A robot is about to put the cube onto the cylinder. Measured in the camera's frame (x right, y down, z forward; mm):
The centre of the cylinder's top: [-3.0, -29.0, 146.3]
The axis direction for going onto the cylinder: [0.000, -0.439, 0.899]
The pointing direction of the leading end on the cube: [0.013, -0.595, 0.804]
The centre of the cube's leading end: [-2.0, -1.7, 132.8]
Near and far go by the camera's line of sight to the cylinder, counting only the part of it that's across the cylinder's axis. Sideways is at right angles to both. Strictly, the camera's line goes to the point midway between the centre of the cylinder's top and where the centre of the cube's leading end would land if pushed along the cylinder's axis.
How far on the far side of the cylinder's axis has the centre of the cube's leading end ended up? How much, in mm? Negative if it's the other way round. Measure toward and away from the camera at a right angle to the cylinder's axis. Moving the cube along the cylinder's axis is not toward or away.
18.5

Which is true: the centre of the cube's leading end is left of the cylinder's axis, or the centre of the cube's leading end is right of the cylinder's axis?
right

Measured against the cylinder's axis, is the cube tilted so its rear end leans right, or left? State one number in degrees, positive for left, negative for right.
0

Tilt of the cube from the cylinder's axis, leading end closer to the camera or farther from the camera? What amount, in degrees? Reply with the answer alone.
closer, 11°
